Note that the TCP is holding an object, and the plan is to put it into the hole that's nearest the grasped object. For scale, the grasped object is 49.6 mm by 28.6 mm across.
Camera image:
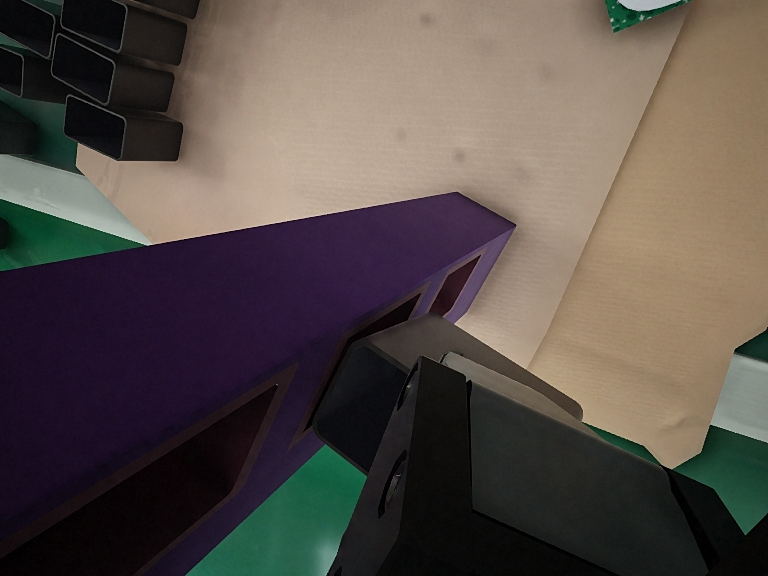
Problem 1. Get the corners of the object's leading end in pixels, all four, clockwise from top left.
(354, 336), (426, 309), (389, 378), (308, 427)

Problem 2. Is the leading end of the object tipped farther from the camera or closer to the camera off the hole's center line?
farther

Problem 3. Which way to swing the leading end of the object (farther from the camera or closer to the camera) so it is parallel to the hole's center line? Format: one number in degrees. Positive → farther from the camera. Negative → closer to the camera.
-4

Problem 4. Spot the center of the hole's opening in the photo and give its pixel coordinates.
(369, 354)

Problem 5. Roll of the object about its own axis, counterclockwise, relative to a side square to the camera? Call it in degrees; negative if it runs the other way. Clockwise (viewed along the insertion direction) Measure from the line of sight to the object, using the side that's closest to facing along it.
24

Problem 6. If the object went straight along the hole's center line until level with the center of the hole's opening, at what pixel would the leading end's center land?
(364, 354)

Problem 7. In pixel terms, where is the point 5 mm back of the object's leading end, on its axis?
(389, 370)

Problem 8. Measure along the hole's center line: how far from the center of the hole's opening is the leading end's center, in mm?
3 mm

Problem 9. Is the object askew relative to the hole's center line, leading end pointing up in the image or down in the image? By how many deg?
up, 1 degree

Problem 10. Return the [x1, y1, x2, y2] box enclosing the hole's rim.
[302, 291, 422, 433]

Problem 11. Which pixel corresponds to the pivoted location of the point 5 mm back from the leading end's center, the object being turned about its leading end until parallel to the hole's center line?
(389, 370)

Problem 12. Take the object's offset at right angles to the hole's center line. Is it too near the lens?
Yes

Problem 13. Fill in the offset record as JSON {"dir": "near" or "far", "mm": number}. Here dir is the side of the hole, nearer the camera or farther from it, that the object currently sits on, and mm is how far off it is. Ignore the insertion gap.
{"dir": "near", "mm": 5}

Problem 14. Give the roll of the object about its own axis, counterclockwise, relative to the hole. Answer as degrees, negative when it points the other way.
-6

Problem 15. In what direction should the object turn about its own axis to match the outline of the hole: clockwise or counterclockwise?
counterclockwise

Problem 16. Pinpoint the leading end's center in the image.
(374, 360)

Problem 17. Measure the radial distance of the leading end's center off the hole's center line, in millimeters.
5 mm
